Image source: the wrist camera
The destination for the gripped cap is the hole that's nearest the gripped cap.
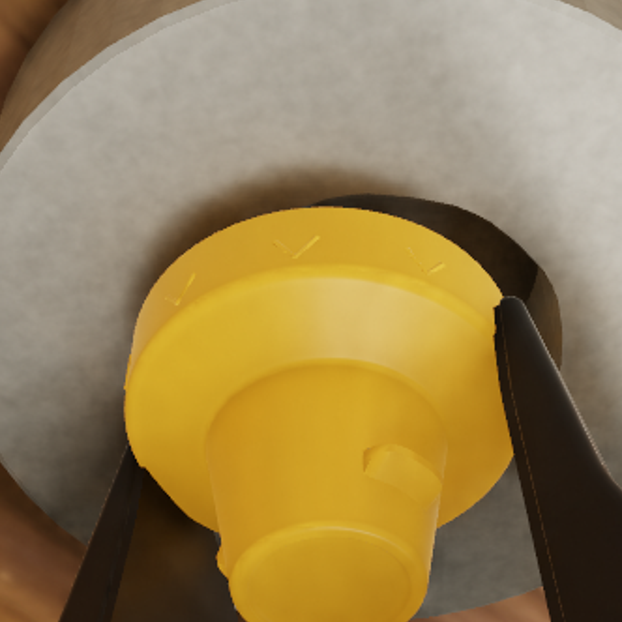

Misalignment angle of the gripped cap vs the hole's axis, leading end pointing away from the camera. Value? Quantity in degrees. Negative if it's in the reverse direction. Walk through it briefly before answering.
Leading end at x=325, y=360
30 mm back along its center line: x=329, y=585
If it were straight, that would be at x=334, y=574
The difference has a component of 11.8 px farther from the camera
At about 7.61 px/mm, that's 11.8 / 7.61 = 1.6 mm
Its rear end leans asin(1.6 / 30) = 3° that way, so its leading end points closer to the camera
Answer: -3
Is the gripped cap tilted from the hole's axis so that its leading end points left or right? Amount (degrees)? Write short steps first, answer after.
Leading end at x=325, y=360
30 mm back along its center line: x=329, y=585
If it were straight, that would be at x=334, y=574
The difference has a component of 6.0 px left
At about 11.22 px/mm, that's 6.0 / 11.22 = 0.5 mm
Its rear end leans asin(0.5 / 30) = 1° that way, so its leading end points right
Answer: 1° right
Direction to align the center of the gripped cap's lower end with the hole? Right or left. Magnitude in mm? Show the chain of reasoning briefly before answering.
Leading end at x=325, y=360, hole at x=372, y=356
Gap along the axis ≈ 7.2 mm
Pushed straight in, it lands at x=323, y=318
Its miss has a component of 46.2 px left
Scale that way ≈ 8.98 px/mm
Offset = 46.2 / 8.98 = 5.1 mm
Answer: 5.1 mm right
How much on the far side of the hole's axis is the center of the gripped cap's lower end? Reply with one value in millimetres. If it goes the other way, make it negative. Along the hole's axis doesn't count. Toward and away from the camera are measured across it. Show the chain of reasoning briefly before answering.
Leading end at x=325, y=360, hole at x=372, y=356
Gap along the axis ≈ 7.2 mm
Pushed straight in, it lands at x=323, y=318
Its miss has a component of 40.8 px closer to the camera
Scale that way ≈ 7.03 px/mm
Offset = 40.8 / 7.03 = 5.8 mm
Answer: -5.8
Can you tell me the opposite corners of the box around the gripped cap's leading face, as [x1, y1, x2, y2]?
[134, 205, 515, 489]
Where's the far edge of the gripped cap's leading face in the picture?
x=335, y=489
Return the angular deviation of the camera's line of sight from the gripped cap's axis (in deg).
42
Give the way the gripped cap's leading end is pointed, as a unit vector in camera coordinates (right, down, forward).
[-0.05, -0.64, 0.76]
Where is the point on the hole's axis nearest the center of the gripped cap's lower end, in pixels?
x=376, y=398
